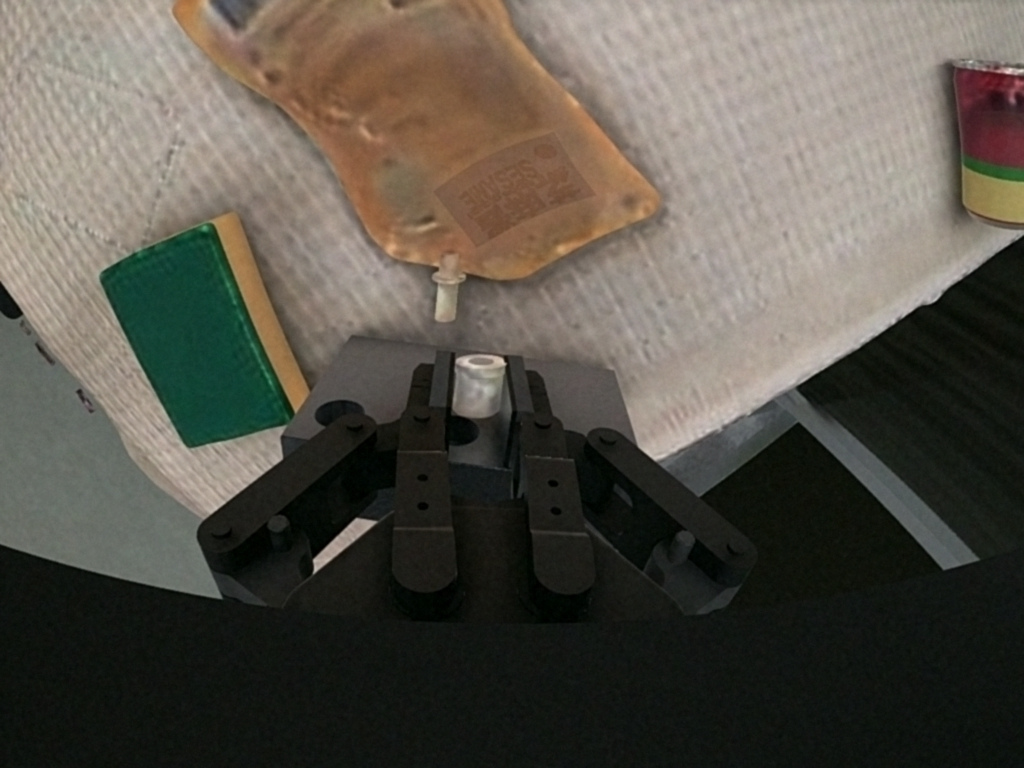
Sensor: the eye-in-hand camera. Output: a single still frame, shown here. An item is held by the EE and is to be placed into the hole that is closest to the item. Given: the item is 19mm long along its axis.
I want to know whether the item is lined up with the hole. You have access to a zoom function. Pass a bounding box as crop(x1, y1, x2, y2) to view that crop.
crop(380, 330, 540, 490)
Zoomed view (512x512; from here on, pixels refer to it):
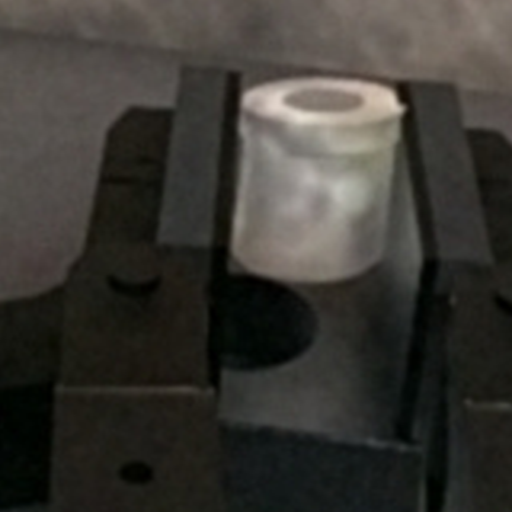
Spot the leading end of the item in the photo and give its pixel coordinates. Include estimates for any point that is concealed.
(302, 261)
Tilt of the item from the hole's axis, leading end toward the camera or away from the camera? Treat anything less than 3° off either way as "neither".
Toward
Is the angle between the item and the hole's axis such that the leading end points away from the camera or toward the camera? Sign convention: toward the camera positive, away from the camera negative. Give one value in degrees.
12
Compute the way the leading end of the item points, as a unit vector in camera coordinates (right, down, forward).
[-0.13, 0.95, 0.29]
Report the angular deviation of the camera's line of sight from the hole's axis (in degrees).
56
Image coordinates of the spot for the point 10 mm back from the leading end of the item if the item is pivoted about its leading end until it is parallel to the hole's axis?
(312, 182)
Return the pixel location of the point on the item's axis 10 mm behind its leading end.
(313, 174)
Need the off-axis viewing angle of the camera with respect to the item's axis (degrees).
70
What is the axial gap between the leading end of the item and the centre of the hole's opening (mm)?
6.2
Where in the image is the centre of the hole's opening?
(234, 319)
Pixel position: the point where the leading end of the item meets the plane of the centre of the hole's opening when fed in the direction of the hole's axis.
(297, 308)
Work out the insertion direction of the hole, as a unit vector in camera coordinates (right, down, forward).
[-0.14, 0.87, 0.48]
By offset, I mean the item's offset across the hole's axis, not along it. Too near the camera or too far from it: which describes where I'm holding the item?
Too far from it.
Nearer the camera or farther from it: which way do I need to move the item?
Nearer the camera.
